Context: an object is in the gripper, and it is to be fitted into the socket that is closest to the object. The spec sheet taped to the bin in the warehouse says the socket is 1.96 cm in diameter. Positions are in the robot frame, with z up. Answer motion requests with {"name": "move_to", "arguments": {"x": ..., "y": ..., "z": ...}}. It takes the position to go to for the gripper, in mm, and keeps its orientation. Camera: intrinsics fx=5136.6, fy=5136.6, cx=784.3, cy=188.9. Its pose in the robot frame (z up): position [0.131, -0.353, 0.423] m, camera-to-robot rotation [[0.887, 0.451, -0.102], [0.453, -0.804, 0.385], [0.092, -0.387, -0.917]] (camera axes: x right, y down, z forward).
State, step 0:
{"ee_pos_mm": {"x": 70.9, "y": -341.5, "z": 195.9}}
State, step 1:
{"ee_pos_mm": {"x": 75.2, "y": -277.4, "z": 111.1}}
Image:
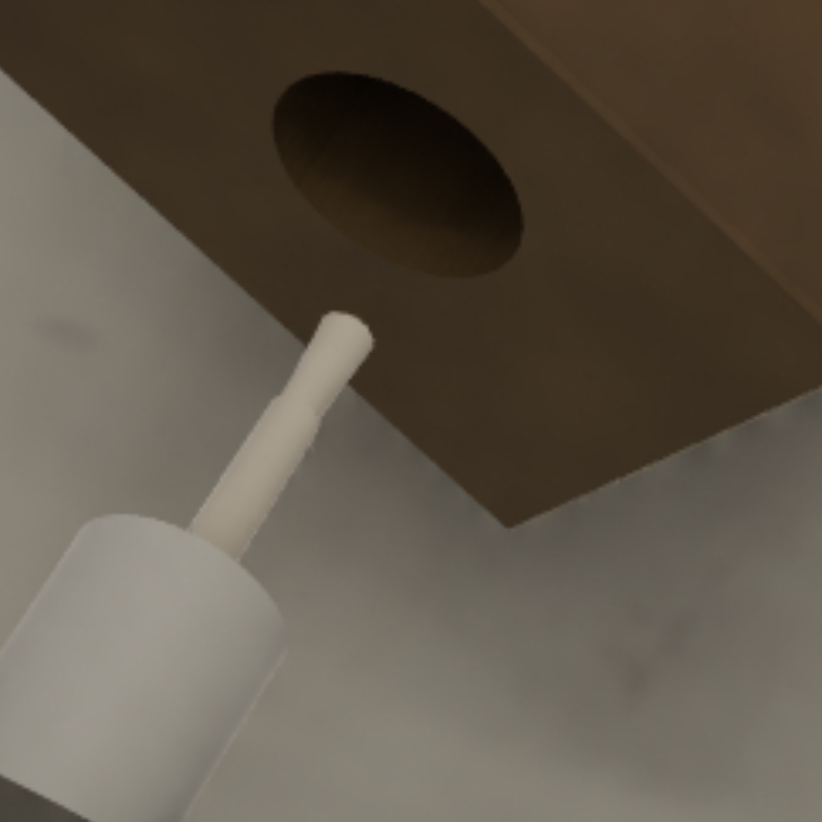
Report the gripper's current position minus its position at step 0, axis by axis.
{"x": 4.3, "y": 64.1, "z": -84.8}

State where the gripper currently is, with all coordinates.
{"x": 75.2, "y": -277.4, "z": 111.1}
